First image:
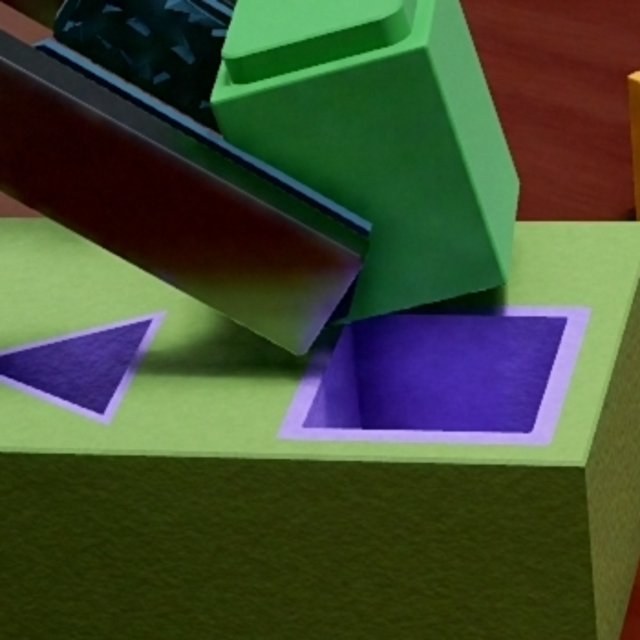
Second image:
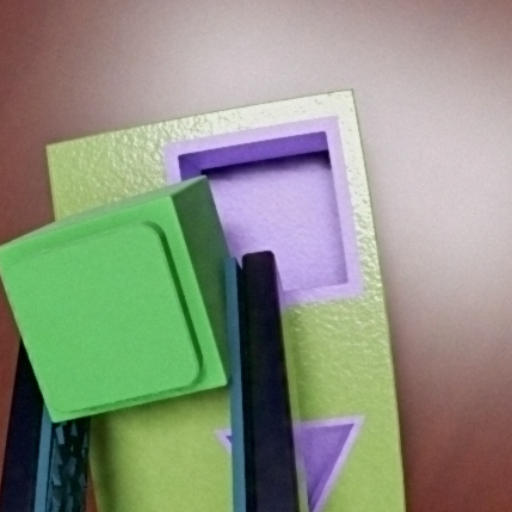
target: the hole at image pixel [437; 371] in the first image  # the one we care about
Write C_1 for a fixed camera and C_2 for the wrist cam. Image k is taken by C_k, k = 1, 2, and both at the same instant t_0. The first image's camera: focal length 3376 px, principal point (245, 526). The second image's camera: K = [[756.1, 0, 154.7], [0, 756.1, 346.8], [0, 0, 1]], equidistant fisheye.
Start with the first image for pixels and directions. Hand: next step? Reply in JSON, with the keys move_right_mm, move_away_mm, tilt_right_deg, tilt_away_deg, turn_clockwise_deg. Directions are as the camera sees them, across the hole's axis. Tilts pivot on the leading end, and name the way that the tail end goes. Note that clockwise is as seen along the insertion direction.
{"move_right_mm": 2.2, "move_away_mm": -23.9, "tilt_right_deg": 12, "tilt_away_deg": -2, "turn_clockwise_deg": 7}
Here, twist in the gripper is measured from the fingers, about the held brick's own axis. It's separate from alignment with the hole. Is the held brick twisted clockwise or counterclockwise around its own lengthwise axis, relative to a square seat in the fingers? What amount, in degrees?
counterclockwise, 6.2°
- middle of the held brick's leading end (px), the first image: (410, 257)
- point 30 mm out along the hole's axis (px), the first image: (418, 181)
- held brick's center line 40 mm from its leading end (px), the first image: (324, 15)
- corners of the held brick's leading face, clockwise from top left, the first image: (319, 232), (520, 182), (508, 284), (296, 335)
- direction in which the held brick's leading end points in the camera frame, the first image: [0.33, 0.81, 0.48]
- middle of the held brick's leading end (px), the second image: (156, 268)
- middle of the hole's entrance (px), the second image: (261, 216)
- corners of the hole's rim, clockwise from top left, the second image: (177, 155), (325, 130), (348, 283), (197, 302)
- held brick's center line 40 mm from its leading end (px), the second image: (104, 319)
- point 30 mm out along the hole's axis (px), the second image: (239, 203)
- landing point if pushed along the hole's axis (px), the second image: (163, 268)
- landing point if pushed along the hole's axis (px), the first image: (414, 292)
